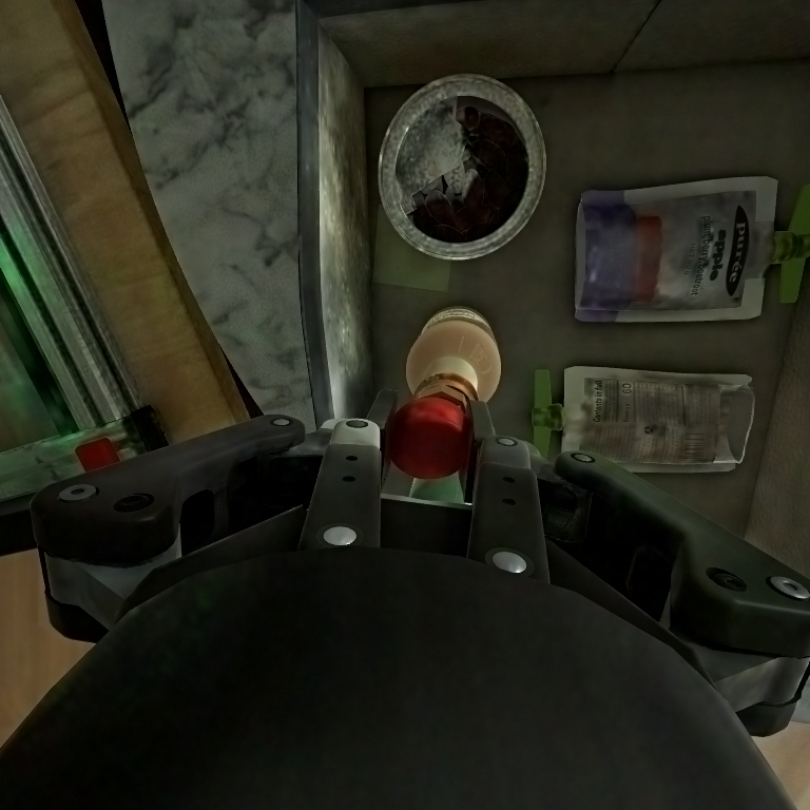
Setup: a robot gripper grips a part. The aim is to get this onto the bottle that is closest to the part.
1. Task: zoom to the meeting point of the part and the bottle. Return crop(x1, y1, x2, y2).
crop(350, 350, 500, 500)
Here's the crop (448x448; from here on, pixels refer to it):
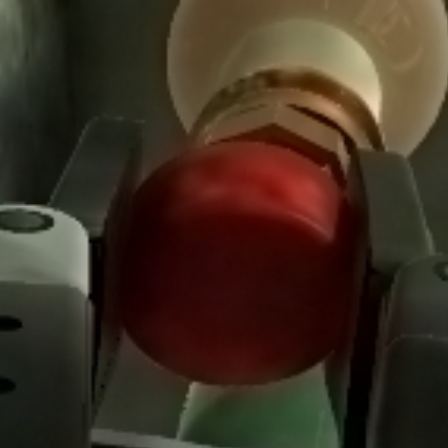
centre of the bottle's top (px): [267, 211]
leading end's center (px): [238, 234]
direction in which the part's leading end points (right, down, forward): [0.13, -0.51, 0.85]
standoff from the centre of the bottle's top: 9.8 mm
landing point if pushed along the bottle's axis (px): [245, 205]
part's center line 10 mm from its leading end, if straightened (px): [229, 266]

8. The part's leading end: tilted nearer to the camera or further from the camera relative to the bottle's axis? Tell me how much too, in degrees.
13° nearer
